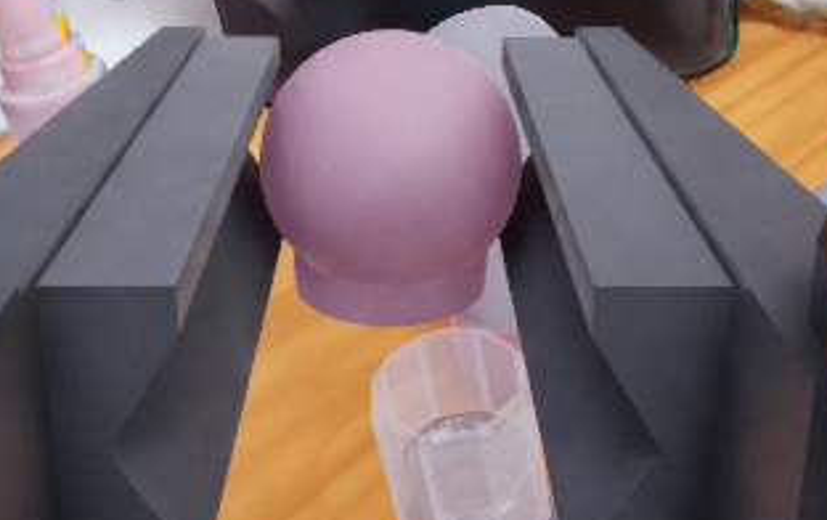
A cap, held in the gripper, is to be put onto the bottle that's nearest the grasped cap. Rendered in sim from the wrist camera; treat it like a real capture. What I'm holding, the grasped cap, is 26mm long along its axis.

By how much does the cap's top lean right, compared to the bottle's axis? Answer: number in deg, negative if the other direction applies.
12
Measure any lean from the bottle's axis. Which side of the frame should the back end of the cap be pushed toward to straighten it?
Left
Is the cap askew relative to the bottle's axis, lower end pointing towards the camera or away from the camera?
Towards
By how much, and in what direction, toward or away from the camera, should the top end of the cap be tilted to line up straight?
11° toward the camera
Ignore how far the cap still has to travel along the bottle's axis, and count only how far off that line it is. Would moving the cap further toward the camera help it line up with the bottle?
No
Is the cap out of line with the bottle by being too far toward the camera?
Yes
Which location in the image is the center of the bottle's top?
(448, 380)
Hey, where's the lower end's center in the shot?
(390, 280)
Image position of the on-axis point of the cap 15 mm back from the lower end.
(390, 141)
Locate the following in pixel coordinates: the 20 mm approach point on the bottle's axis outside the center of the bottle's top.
(418, 237)
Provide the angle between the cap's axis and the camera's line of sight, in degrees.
62
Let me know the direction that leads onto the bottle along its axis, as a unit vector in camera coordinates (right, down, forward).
[0.17, 0.84, 0.51]
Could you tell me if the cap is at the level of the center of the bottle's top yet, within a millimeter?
No
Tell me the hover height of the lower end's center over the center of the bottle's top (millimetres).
16.3
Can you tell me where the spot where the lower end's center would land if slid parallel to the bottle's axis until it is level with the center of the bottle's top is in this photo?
(417, 394)
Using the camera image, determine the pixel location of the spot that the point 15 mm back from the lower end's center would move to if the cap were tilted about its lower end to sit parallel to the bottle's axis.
(362, 158)
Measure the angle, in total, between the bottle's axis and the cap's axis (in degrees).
16
